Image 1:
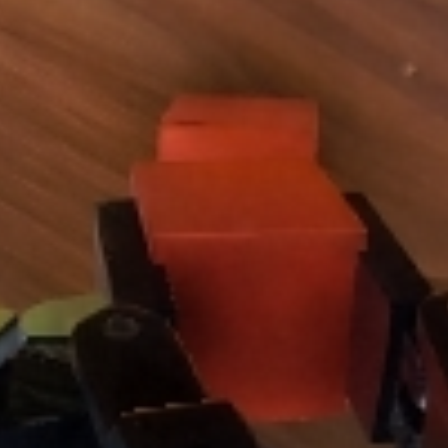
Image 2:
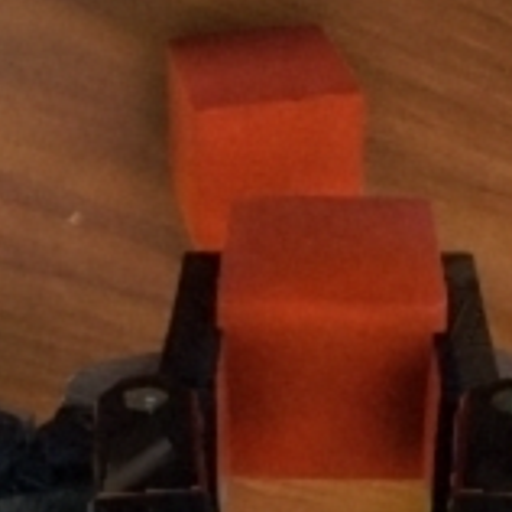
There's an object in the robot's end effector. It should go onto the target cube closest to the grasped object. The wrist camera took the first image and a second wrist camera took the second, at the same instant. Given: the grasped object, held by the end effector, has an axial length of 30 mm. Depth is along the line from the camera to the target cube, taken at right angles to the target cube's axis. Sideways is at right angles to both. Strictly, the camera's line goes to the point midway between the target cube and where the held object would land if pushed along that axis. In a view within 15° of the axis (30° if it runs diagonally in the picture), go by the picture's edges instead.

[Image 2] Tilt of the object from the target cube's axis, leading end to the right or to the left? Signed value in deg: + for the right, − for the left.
12

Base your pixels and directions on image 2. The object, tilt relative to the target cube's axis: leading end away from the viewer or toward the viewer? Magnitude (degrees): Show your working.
Leading end at (328, 280)
30 mm back along its center line: (329, 398)
If it were straight, that would be at (389, 410)
The difference has a component of 30.2 px toward the viewer
At about 5.42 px/mm, that's 30.2 / 5.42 = 5.6 mm
Its back end leans asin(5.6 / 30) = 11° that way, so its leading end points away from the viewer
=> 11° away

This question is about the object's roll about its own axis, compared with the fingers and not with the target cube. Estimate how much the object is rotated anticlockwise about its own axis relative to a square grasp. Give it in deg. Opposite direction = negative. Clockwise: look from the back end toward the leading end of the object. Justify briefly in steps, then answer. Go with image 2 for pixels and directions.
Across its leading end, its midline runs from (231, 278) to (425, 281)
Square in the fingers, that would run from (231, 279) to (425, 280)
So it's rolled about 1° clockwise
=> -1

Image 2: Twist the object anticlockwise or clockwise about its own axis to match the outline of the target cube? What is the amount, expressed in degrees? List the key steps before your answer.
Across its leading end, its midline runs from (231, 278) to (425, 281)
Matched to the target cube, that would run from (231, 278) to (425, 281)
So it's rolled about 0°
=> 0°

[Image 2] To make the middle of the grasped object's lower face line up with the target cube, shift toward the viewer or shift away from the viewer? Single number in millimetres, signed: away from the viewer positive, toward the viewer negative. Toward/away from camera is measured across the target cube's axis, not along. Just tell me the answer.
-0.7

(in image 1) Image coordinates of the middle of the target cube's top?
(234, 204)

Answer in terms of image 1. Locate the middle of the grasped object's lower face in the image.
(218, 244)

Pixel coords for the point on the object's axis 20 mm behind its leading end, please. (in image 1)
(242, 297)

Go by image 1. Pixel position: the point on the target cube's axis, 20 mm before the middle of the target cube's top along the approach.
(225, 234)

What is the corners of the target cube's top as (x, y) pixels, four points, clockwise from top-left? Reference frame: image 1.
(158, 120), (317, 127), (309, 285), (155, 276)

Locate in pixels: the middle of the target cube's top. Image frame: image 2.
(281, 179)

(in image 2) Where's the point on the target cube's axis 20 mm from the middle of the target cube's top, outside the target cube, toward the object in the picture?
(312, 246)

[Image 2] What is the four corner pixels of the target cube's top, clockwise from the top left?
(193, 110), (367, 91), (360, 242), (198, 264)

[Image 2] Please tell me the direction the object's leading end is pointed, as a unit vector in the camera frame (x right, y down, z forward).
[0.02, -0.49, 0.87]

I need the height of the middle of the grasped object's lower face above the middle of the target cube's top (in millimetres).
28.1

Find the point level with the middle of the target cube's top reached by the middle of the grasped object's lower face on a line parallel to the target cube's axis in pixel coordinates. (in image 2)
(282, 183)

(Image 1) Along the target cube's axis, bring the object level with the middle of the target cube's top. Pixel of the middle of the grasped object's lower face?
(233, 200)
